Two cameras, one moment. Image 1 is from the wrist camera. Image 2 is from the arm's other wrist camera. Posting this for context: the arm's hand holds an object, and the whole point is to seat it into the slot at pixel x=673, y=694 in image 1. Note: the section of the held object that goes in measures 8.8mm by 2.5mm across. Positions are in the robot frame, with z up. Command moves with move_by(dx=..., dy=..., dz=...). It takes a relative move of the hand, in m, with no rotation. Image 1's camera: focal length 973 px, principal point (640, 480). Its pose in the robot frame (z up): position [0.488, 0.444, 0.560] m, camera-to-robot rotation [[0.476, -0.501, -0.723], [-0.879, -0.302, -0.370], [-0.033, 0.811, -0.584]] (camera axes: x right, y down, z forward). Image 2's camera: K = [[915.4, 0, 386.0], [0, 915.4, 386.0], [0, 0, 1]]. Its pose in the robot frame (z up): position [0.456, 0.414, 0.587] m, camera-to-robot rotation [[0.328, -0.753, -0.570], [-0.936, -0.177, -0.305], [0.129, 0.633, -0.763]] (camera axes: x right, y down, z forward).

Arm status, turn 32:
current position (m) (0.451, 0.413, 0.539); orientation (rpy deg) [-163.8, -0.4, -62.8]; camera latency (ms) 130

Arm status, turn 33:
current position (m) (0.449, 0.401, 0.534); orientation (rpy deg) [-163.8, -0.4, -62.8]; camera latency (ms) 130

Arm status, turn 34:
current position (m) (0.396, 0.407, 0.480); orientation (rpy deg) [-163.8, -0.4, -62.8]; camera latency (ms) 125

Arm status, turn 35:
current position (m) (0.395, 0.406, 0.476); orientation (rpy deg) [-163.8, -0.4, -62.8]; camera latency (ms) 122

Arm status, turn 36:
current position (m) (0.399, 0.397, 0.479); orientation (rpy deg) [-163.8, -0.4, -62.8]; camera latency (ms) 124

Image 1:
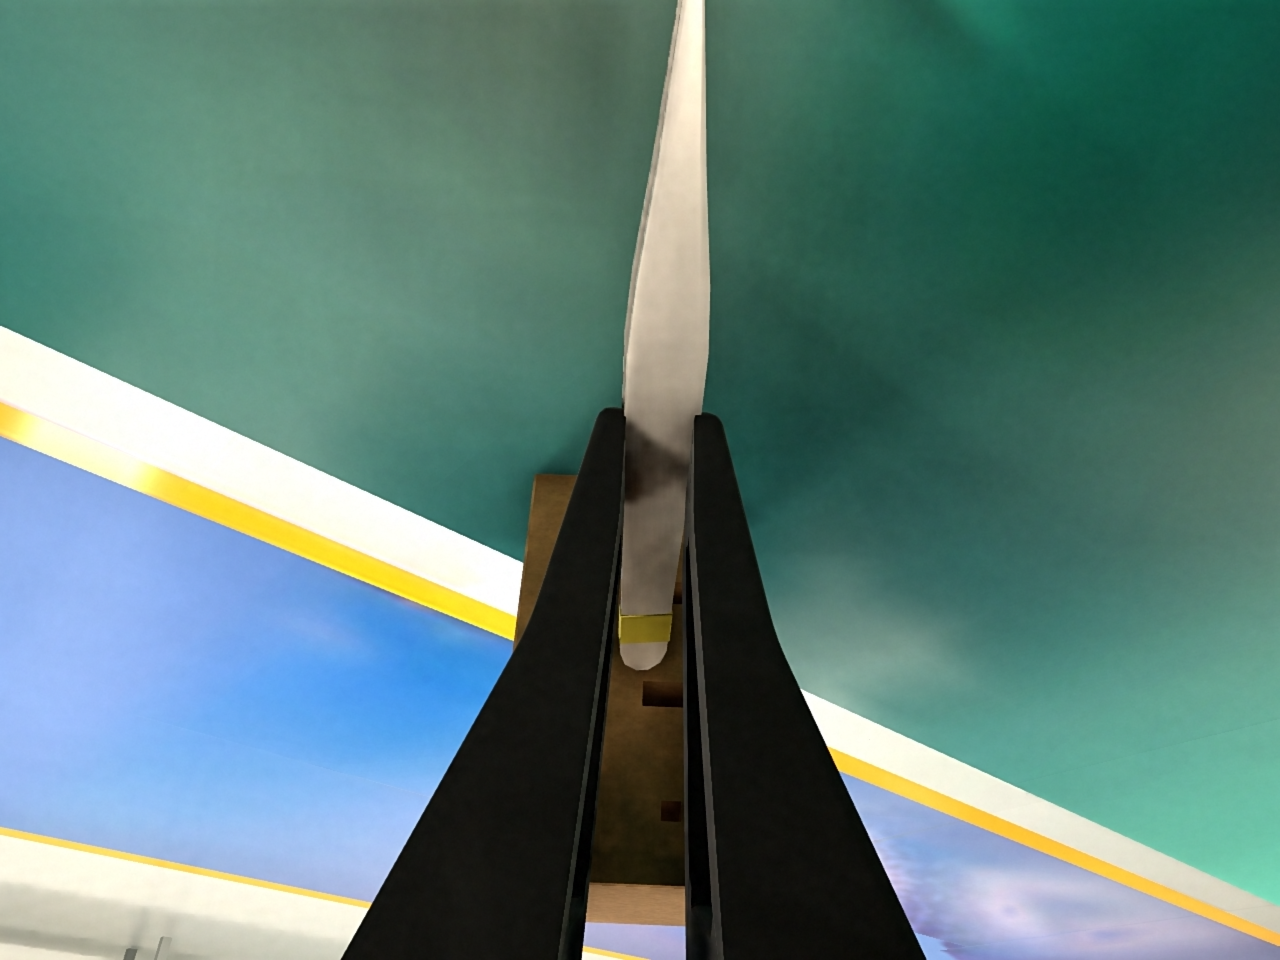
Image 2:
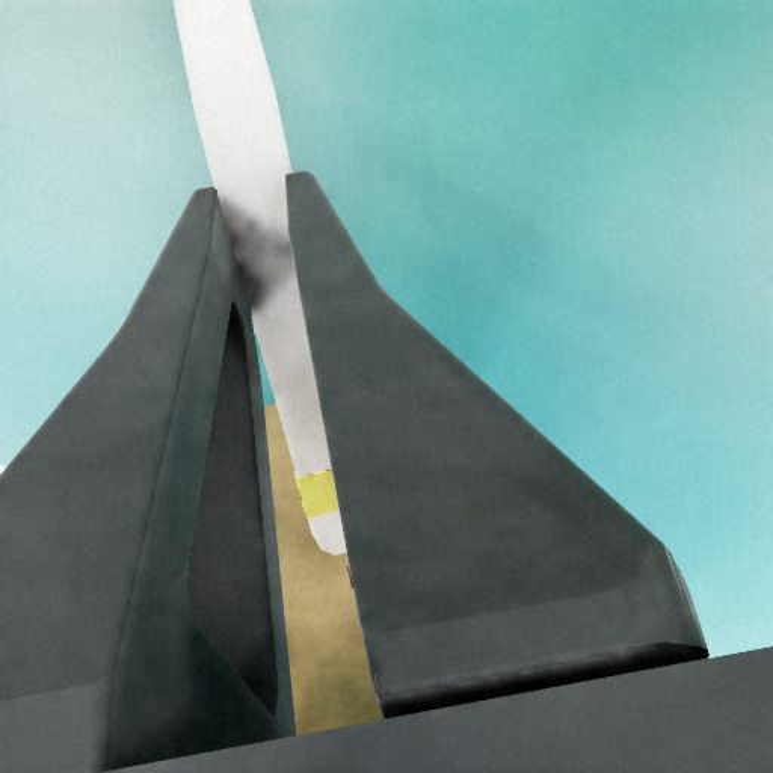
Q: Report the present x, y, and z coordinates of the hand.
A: (0.399, 0.397, 0.479)
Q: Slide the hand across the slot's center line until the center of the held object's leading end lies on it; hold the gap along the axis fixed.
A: move_by(dx=0.003, dy=-0.005, dz=0.005)
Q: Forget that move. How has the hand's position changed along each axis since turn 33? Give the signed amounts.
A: (-0.050, -0.004, -0.055)
